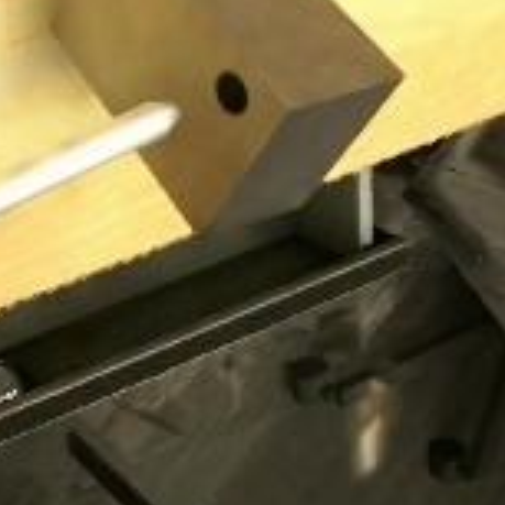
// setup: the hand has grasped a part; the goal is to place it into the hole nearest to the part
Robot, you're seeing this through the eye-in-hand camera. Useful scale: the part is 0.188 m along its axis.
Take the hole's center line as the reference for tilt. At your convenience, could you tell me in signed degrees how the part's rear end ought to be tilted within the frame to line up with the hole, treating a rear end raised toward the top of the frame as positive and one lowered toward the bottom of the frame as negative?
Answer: +8°
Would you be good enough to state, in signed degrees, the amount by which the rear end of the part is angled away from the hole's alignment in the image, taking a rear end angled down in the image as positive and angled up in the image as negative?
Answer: +8°
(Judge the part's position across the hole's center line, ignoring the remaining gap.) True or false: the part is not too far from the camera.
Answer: False
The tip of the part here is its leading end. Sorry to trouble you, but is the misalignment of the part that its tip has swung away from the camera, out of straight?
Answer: No
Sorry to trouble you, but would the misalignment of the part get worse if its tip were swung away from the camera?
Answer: No
